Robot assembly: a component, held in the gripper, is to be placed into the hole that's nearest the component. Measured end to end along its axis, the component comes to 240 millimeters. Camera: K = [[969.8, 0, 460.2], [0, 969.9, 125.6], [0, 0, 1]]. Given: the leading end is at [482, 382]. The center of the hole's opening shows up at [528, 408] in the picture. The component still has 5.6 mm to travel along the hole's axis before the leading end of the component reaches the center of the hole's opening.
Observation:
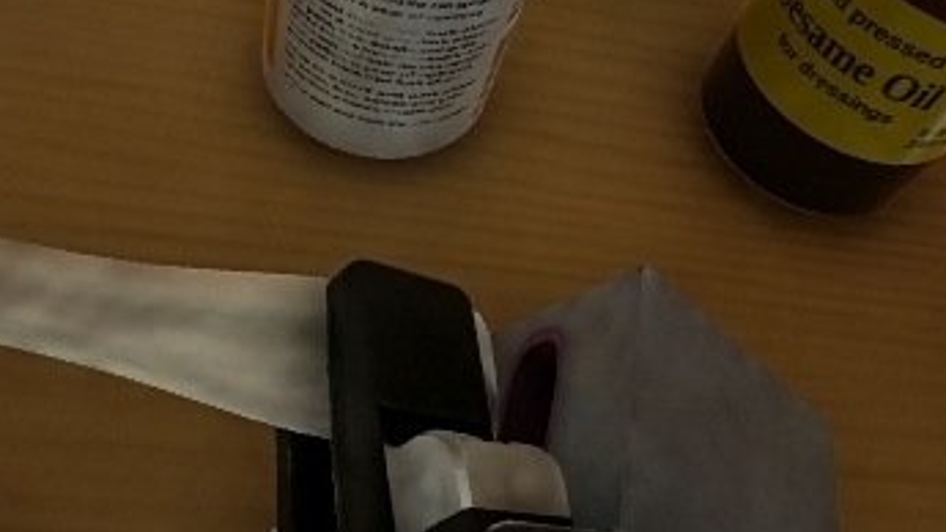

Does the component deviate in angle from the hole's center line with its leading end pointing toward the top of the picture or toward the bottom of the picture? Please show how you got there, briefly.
Leading end at [482, 382]
50 mm back along its center line: [158, 334]
If it were straight, that would be at [211, 185]
The difference has a component of 146.7 px toward the bottom of the picture
At about 8.33 px/mm, that's 146.7 / 8.33 = 17.6 mm
Its back end leans asin(17.6 / 50) = 21° that way, so its leading end points toward the top of the picture
Answer: up

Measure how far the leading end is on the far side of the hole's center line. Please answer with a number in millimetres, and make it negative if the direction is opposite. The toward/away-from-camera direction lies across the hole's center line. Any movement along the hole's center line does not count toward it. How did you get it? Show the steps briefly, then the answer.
Leading end at [482, 382], hole at [528, 408]
Gap along the axis ≈ 5.6 mm
Pushed straight in, it lands at [508, 401]
Its miss has a component of 20.6 px further from the camera
Scale that way ≈ 3.83 px/mm
Offset = 20.6 / 3.83 = 5.4 mm
Answer: 5.4

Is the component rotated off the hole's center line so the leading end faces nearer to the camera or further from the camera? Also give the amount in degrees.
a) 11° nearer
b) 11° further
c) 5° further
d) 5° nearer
b
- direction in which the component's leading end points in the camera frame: [0.78, 0.26, 0.56]
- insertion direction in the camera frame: [0.71, 0.61, 0.36]
